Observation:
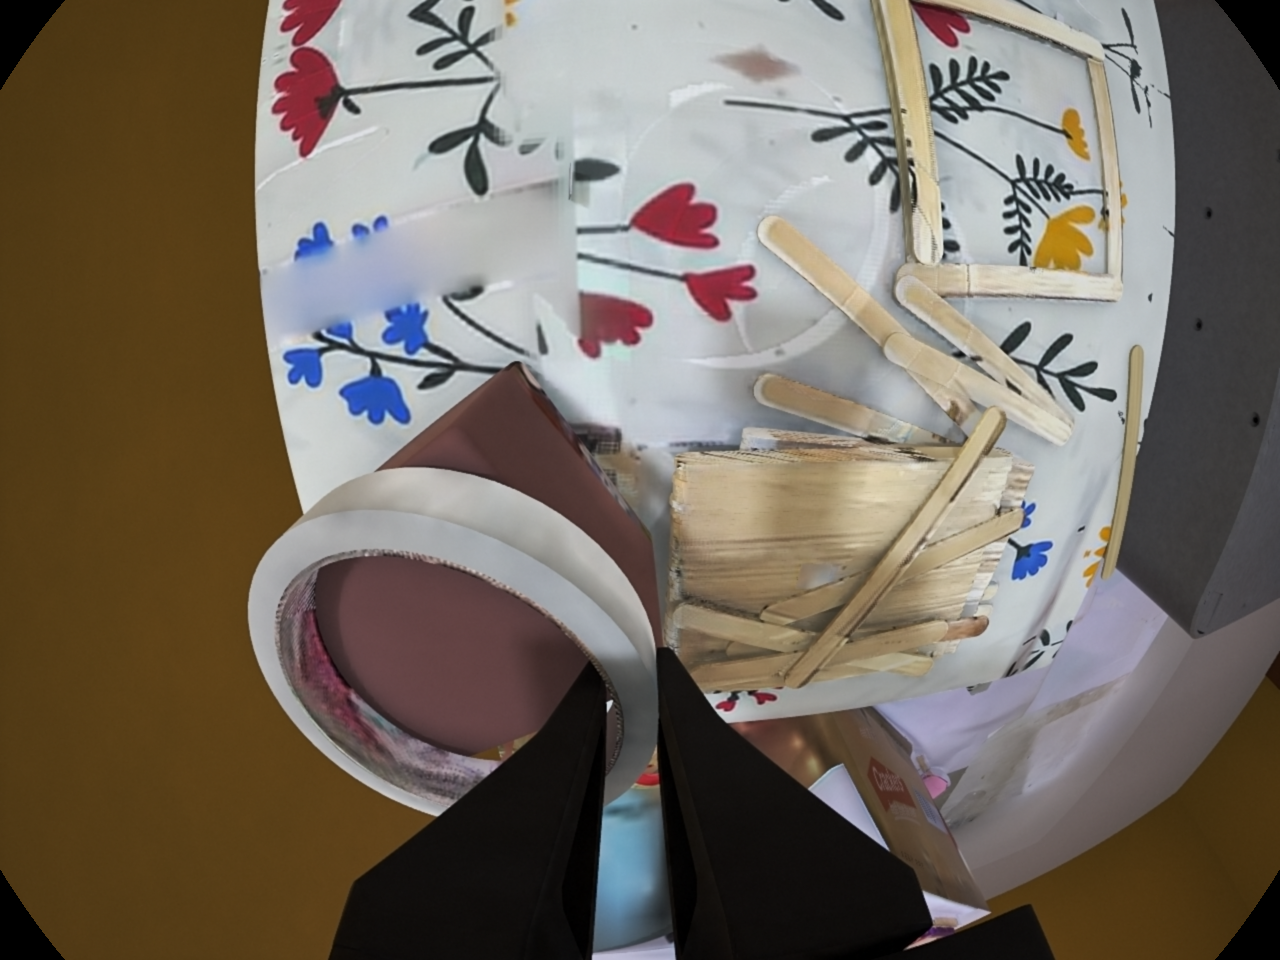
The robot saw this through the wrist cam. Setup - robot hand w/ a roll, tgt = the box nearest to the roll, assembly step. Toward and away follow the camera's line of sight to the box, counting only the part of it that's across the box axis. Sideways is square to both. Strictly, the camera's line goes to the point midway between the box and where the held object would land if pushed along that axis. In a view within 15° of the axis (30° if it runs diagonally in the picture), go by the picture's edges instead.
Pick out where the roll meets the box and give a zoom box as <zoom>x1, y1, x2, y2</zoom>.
<zoom>130, 260, 830, 960</zoom>
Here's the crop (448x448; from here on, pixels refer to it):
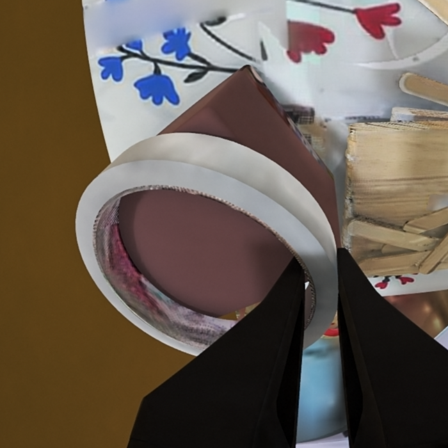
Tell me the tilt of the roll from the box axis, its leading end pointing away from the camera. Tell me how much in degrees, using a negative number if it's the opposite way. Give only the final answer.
0.1
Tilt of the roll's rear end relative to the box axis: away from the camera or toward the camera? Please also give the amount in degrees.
0.1° toward
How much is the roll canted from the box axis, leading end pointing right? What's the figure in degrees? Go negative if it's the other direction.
1.0
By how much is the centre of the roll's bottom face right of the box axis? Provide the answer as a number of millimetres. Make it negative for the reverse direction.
5.2
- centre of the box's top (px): (198, 247)
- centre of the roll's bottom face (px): (209, 256)
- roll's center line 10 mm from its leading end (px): (202, 275)
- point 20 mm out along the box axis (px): (183, 286)
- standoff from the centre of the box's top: 2.5 mm
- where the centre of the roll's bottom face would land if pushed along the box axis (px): (211, 252)
